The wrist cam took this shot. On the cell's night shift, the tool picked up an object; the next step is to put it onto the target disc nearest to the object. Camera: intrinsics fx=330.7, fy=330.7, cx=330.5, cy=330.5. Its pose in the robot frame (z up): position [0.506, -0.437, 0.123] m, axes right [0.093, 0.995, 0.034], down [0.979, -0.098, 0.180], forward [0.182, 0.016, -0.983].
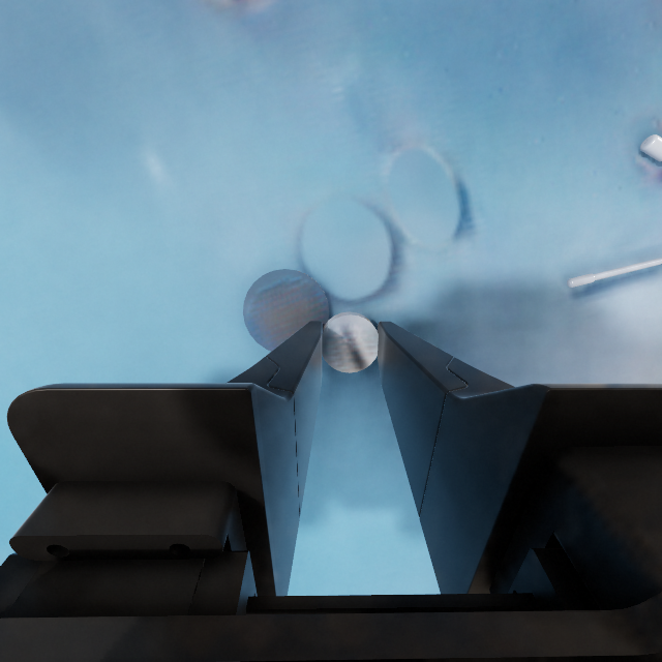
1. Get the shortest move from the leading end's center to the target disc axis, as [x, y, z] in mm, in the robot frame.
[-11.4, -20.7, 0.0]
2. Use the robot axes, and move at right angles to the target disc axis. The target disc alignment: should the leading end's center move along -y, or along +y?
-y
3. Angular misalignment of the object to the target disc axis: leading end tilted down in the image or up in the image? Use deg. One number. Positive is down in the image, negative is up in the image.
-3
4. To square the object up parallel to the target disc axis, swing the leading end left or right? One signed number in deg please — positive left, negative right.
+1
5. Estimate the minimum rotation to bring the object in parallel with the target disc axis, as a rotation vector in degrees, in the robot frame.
[-1, -3, 0]
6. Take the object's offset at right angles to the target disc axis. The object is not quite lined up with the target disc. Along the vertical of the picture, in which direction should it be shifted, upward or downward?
Upward
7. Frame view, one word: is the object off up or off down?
down
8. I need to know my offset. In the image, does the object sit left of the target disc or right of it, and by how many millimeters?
Right of it, 21.7 mm
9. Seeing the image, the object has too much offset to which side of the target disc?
The right
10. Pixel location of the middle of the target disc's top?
(286, 312)
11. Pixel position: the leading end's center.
(348, 339)
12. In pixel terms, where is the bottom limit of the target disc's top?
(287, 354)
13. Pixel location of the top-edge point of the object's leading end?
(349, 311)
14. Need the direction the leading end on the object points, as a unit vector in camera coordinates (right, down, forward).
[-0.02, -0.23, 0.97]
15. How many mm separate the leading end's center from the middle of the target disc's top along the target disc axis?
Can't tell exactly when looking along the axis: about 0 to 6 mm. A look from the side would help.
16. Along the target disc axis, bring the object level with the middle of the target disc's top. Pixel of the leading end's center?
(348, 338)
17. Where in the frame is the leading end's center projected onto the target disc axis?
(285, 313)
